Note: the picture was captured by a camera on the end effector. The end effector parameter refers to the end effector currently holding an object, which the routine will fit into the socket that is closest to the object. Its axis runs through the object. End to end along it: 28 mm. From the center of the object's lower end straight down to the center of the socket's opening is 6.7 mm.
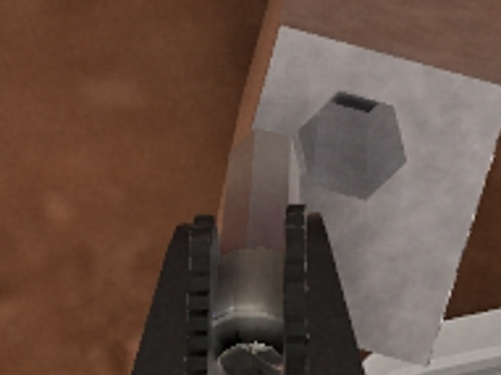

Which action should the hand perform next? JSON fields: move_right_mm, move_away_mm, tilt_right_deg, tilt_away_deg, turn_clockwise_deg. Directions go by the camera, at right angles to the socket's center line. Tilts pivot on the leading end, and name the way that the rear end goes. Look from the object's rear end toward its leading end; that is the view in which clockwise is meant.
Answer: {"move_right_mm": 5.5, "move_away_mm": 1.0, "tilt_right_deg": -2, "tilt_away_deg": -1, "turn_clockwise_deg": 0}
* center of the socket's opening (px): (352, 146)
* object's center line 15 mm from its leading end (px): (258, 263)
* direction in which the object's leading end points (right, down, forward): [0.04, -0.24, 0.97]
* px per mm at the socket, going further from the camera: 14.2
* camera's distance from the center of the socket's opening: 14.2 cm
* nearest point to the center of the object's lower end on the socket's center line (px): (350, 184)
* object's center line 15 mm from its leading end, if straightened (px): (249, 259)
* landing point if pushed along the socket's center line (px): (270, 123)
